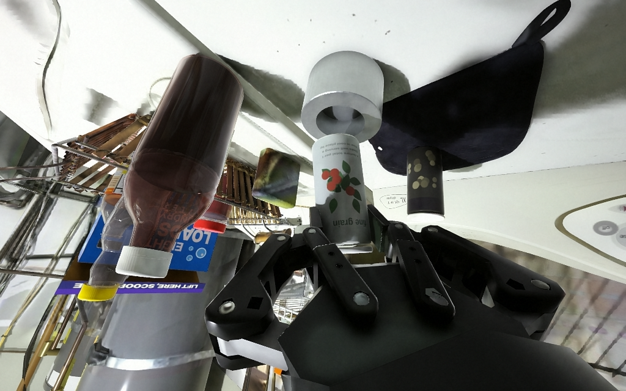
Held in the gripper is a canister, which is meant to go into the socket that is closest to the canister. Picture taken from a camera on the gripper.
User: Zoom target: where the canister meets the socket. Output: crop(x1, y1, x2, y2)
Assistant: crop(220, 90, 440, 310)
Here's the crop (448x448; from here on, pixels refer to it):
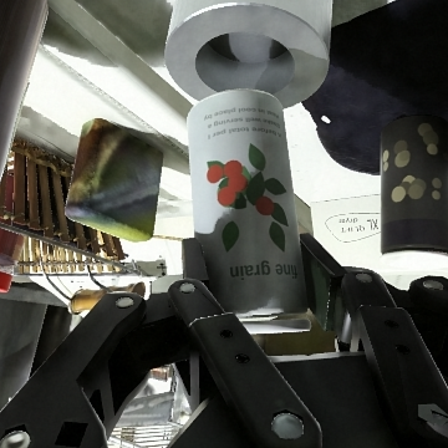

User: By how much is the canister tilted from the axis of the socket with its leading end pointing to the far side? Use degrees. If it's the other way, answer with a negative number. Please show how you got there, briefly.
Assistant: If it were straight, the canister would be seen about 57° from end-on
It's seen about 62° from end-on
Its back end leans 62 - 57 = 5° to the far side, so its leading end points to the near side
=> -5

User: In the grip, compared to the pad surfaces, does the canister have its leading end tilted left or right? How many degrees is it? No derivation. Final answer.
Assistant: 1° right

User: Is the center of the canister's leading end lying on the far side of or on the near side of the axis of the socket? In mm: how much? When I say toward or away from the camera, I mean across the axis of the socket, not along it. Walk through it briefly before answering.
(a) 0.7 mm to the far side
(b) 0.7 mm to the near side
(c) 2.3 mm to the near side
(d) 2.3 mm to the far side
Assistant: Leading end at [234, 112], socket at [244, 69]
Gap along the axis ≈ 25.1 mm
Pushed straight in, it lands at [240, 65]
Its miss has a component of 3.4 px to the near side
Scale that way ≈ 1.47 px/mm
Offset = 3.4 / 1.47 = 2.3 mm
=> c

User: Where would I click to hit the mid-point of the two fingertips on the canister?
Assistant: [244, 254]

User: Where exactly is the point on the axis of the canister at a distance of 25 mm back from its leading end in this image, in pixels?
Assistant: [238, 166]

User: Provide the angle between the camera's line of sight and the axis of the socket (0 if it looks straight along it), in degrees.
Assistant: 51

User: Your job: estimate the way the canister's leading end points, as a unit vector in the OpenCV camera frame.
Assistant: [-0.04, -0.97, 0.25]

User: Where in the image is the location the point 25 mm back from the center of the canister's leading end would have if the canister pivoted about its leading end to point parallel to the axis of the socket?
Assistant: [227, 164]
